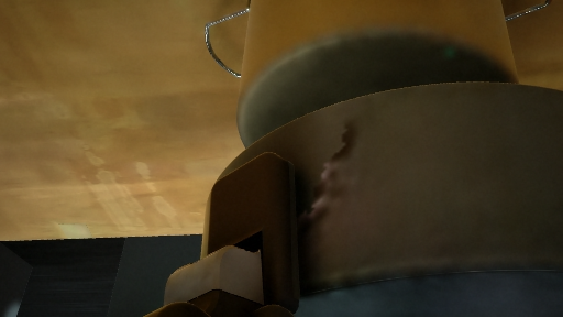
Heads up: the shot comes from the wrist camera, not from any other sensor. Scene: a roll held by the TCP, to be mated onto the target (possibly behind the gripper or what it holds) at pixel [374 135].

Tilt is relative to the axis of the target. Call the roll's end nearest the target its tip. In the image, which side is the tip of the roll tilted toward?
Left

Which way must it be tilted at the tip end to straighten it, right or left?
right

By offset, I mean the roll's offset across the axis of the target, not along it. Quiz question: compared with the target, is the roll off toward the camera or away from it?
Away from it

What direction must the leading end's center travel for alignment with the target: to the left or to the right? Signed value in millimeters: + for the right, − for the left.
-12.3
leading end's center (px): [419, 225]
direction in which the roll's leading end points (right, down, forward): [0.01, -0.82, 0.57]
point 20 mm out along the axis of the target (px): [377, 187]
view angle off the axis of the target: 53°
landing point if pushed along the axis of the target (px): [414, 170]
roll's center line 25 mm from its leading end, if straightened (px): [426, 298]
